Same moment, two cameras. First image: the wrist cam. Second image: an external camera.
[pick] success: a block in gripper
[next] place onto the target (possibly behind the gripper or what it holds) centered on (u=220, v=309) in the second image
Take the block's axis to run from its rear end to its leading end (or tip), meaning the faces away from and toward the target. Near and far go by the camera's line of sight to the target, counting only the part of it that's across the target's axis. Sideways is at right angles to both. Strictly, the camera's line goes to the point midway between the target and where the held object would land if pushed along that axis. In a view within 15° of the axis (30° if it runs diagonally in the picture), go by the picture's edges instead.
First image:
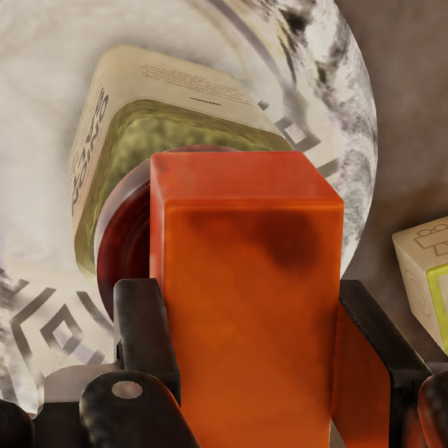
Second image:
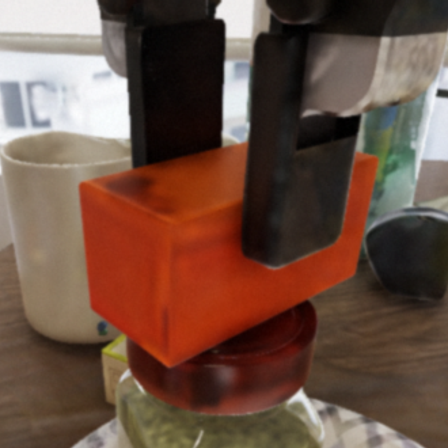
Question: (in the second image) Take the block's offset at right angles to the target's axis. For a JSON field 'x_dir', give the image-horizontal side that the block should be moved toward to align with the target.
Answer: left

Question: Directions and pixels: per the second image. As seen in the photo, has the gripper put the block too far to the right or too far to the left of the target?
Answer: It has put it too far to the right.

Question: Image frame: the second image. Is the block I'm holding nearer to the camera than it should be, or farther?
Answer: It's farther than it should be.

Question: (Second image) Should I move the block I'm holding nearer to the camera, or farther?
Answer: I should move it nearer.

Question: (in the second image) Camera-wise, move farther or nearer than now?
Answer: Nearer
